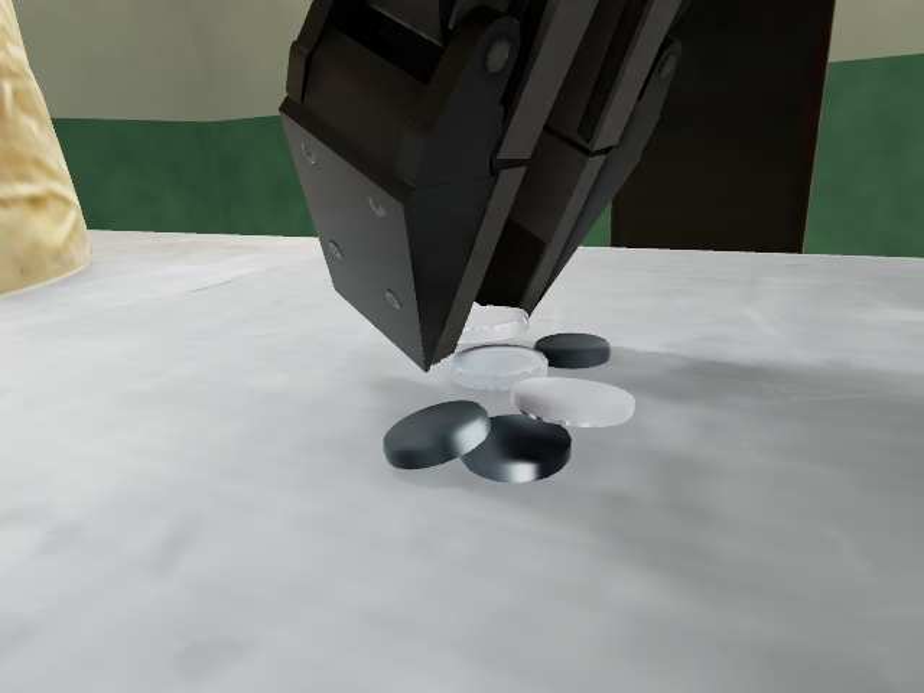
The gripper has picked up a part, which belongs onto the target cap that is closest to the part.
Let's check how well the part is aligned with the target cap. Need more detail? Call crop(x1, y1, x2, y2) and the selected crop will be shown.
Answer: crop(330, 260, 600, 530)
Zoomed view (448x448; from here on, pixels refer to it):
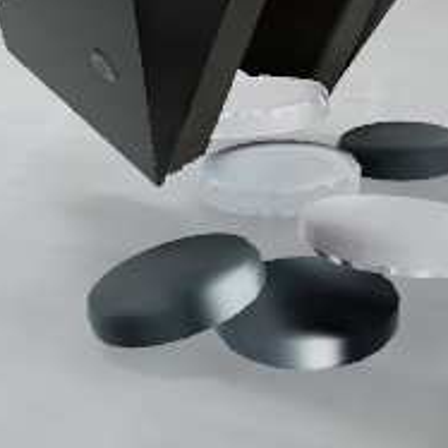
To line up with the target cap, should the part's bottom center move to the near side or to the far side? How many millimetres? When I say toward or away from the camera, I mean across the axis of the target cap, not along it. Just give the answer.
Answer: 0.6 mm to the far side
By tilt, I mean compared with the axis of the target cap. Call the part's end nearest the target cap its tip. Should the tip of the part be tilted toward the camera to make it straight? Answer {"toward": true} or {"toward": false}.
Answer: {"toward": false}
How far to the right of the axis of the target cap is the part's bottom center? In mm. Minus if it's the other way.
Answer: -3.5
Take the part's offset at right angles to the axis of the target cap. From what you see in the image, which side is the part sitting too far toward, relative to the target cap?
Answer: The left
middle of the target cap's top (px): (277, 163)
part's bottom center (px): (245, 116)
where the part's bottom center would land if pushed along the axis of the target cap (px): (247, 165)
